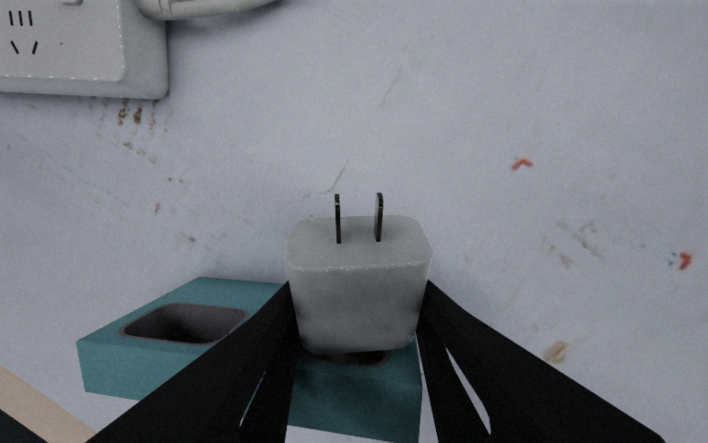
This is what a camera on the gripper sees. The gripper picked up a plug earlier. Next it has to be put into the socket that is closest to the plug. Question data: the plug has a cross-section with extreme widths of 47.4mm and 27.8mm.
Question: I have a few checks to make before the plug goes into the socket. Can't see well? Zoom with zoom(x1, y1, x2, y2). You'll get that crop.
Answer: zoom(210, 150, 480, 420)
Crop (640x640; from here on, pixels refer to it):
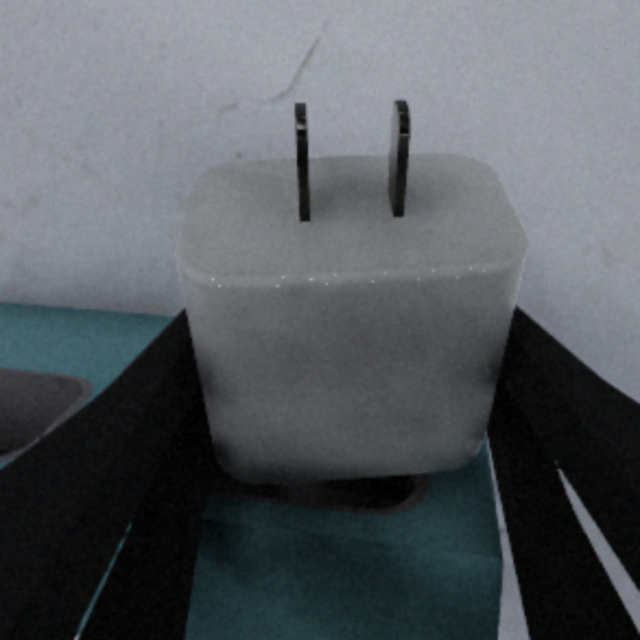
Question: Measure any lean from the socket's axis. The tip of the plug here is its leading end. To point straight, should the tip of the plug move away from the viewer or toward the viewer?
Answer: toward
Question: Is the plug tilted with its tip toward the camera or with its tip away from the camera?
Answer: It's tilted 24° with its tip away from the camera.
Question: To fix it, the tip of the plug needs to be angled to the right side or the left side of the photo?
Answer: It needs to be angled to the left side.
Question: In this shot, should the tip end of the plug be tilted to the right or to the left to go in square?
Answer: It should be tilted to the left.
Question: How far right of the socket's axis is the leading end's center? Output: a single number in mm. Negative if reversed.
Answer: 11.2
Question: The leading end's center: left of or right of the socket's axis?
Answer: right
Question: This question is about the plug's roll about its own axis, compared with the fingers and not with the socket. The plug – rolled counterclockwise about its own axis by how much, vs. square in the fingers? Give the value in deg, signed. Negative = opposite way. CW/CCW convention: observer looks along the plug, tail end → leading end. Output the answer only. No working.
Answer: 3
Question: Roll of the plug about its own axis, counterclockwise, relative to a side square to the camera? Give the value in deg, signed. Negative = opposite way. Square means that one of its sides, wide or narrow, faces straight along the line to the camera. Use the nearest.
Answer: 5
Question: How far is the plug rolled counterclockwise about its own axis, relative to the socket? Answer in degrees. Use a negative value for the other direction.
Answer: 13
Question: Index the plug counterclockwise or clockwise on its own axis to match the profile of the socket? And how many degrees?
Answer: clockwise, 13 degrees
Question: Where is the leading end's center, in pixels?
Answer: x=347, y=411
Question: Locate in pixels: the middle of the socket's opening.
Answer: x=287, y=443
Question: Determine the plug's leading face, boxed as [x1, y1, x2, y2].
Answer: [213, 346, 490, 492]
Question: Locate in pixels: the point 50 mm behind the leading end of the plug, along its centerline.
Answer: x=350, y=198
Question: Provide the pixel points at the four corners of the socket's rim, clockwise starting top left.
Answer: x=192, y=390, x=419, y=413, x=415, y=515, x=127, y=479
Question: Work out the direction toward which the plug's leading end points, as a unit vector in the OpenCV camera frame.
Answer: [0.00, 0.82, 0.57]
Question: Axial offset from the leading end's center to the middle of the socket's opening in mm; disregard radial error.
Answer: 7.1 mm
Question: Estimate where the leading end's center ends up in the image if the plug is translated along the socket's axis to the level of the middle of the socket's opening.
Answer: x=346, y=446
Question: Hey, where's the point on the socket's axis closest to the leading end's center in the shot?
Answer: x=287, y=409
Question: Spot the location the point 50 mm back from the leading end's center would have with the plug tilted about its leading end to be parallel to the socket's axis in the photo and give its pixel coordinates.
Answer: x=354, y=145
